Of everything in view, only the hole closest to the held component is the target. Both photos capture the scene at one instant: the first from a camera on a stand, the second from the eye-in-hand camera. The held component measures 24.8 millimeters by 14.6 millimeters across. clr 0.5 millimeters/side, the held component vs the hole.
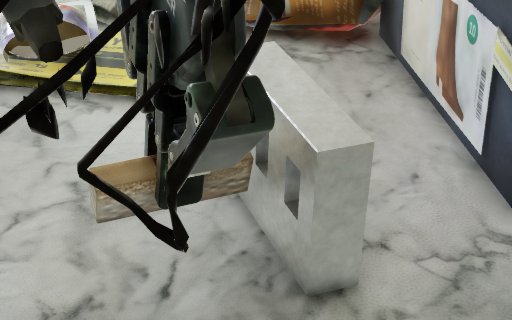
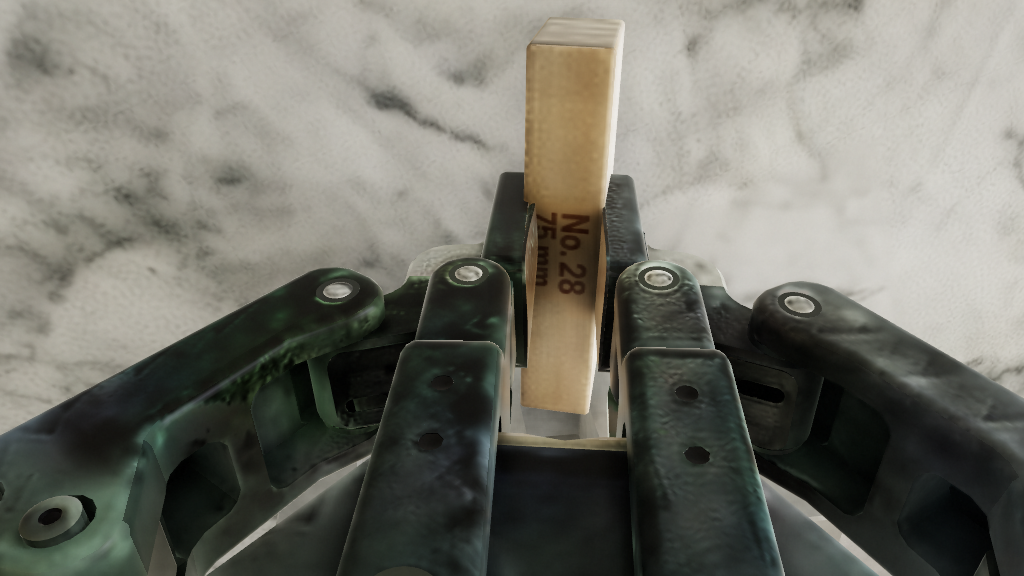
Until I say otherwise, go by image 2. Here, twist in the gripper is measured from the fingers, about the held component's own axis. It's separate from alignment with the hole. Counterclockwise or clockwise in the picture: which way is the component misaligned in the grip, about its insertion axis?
clockwise

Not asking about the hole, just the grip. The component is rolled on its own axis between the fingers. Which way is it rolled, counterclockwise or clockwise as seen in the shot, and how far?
Clockwise, 7°

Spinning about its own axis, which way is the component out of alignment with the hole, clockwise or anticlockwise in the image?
It's out clockwise.

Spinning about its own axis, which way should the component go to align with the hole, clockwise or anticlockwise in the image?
It should go anticlockwise.

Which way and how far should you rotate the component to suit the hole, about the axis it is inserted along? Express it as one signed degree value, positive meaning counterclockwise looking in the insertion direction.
+19°

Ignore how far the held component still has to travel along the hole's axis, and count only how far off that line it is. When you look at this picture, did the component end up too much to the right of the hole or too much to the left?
left

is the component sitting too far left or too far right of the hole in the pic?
too far left

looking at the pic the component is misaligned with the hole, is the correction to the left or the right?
to the right

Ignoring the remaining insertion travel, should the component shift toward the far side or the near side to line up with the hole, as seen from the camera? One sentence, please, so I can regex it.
It should shift toward the near side.

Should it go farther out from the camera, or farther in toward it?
Farther in toward the camera, 8.2 mm.
